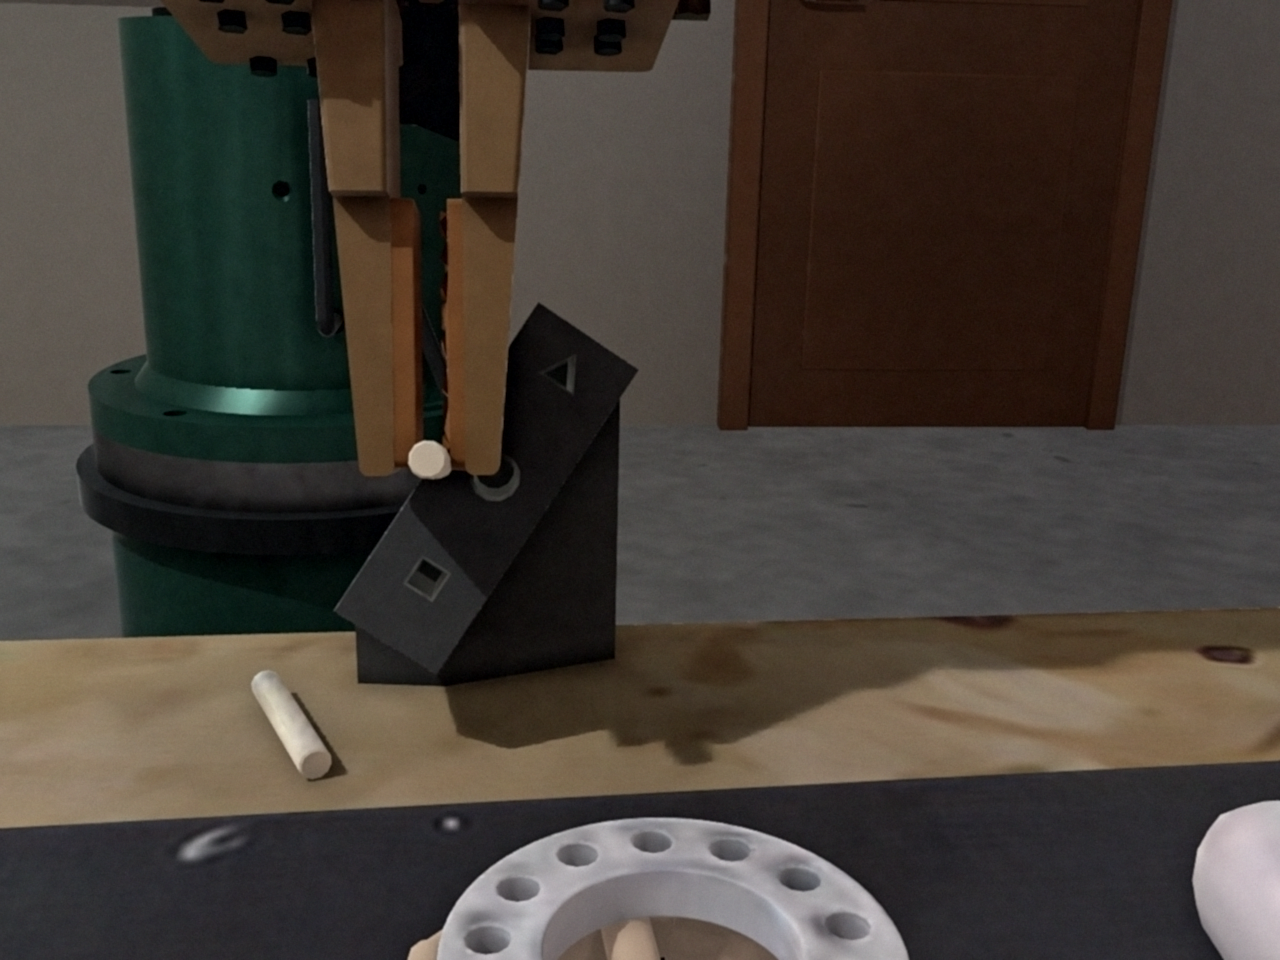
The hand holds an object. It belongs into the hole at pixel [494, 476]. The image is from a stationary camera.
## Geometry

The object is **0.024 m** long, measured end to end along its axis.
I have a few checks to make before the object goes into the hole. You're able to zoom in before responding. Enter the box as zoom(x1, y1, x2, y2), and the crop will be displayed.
zoom(320, 360, 550, 590)
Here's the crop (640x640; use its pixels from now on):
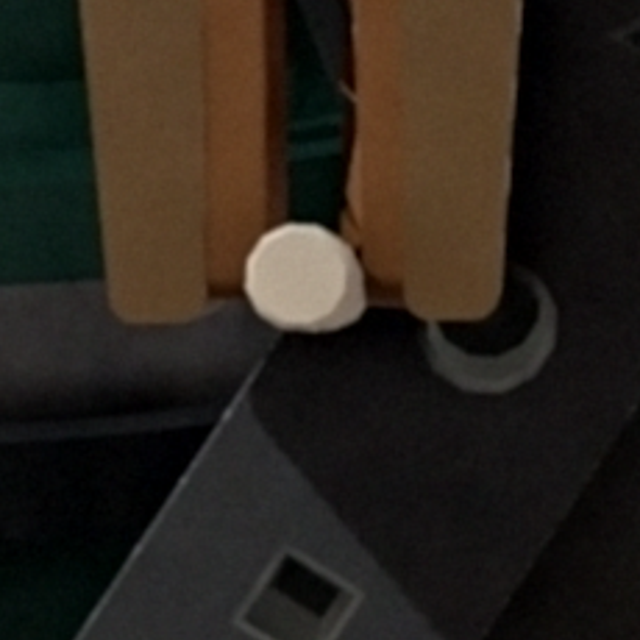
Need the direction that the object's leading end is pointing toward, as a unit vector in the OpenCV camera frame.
[-0.11, 0.00, 0.99]
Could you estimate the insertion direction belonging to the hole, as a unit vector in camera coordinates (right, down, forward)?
[-0.11, -0.08, 0.99]
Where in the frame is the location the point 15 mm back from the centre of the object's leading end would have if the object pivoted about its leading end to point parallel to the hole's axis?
(311, 304)
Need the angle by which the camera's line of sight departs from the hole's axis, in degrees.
4.6
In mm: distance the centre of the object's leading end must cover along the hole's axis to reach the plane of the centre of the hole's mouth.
Can't tell exactly when looking along the axis: about 0 to 10 mm. A side view would settle it.
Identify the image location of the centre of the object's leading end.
(325, 283)
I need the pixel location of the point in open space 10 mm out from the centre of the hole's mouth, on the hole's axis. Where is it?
(487, 339)
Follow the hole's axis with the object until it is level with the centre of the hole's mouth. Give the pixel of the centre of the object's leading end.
(326, 282)
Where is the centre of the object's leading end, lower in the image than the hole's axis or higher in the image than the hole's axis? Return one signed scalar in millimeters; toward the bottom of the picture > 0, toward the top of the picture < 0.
-2.2
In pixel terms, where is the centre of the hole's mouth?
(486, 323)
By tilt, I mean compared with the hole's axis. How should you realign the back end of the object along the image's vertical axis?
Tilt it down
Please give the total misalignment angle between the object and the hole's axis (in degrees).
4.6
